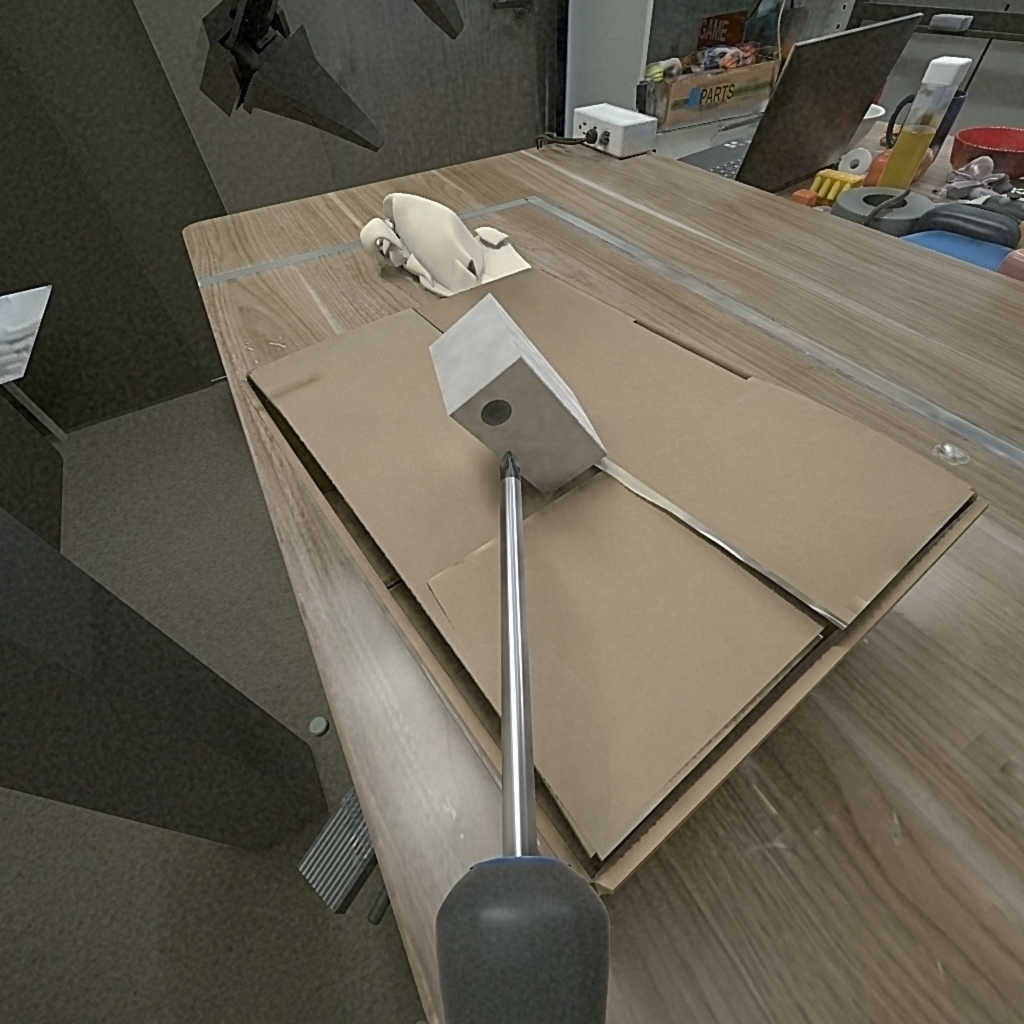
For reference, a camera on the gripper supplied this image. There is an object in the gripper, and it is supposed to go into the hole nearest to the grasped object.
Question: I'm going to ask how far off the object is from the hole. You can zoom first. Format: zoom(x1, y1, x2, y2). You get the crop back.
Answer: zoom(430, 340, 580, 490)
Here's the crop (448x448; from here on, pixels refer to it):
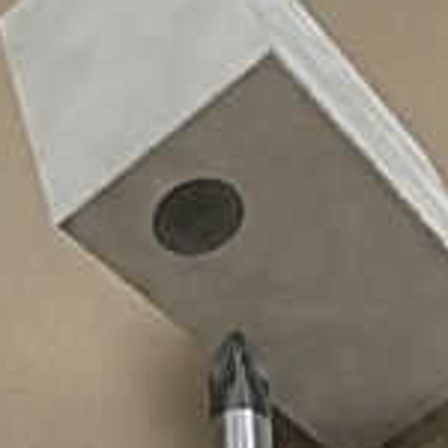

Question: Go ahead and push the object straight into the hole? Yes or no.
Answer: No. Tilt the object's tail end 13° right and 4° to the far side, pivoting on its leading end. Then guide it straight in.

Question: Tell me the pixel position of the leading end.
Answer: (237, 333)

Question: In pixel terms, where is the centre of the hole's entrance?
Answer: (198, 217)

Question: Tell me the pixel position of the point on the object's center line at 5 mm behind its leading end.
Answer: (238, 366)

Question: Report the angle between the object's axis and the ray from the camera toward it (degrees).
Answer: 42

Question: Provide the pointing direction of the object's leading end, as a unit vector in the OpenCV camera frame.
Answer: [-0.02, -0.75, 0.66]

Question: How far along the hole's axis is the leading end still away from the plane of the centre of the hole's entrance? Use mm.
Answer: 19.7 mm

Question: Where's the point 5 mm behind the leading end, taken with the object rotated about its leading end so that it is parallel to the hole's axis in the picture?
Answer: (249, 366)

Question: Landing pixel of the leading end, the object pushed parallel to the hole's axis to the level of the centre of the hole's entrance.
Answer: (192, 215)
